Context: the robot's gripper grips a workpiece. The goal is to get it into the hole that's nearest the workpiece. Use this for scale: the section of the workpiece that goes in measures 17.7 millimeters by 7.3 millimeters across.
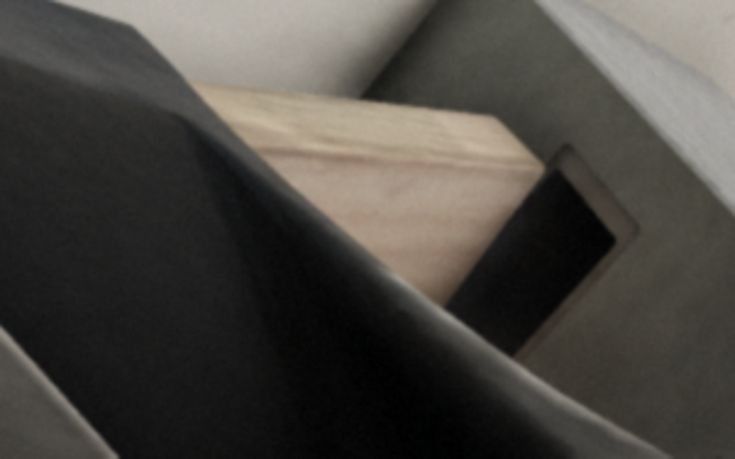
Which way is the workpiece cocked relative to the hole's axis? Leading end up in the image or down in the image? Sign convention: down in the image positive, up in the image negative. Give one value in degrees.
-13

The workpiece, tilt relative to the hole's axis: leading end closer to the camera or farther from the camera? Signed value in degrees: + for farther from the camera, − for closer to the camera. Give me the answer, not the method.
12

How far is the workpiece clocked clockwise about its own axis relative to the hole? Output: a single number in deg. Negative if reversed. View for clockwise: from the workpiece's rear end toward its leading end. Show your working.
Across its leading end, its midline runs from (412, 292) to (521, 141)
Matched to the hole, that would run from (412, 292) to (522, 141)
So it's rolled about 1° counterclockwise
Answer: -1

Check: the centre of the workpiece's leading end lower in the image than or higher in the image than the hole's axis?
higher

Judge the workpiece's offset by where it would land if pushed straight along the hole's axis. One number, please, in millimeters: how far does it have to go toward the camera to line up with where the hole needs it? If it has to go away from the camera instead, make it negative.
+6.0 mm

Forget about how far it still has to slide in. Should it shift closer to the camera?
Yes

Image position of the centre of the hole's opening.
(508, 290)

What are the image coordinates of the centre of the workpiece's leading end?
(465, 219)

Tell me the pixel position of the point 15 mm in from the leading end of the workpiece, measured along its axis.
(355, 214)

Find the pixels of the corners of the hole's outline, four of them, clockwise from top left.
(557, 166), (618, 241), (458, 417), (409, 334)

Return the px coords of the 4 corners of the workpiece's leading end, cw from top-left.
(494, 114), (549, 168), (437, 321), (389, 265)

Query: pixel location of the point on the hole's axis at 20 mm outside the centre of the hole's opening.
(340, 220)

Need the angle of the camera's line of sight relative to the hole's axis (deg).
43°

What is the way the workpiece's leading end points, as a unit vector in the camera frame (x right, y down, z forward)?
[0.72, 0.09, 0.69]

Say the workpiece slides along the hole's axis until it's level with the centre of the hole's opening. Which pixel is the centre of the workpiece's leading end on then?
(480, 225)

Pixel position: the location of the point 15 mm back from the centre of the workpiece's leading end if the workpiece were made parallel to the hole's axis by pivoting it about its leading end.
(344, 164)
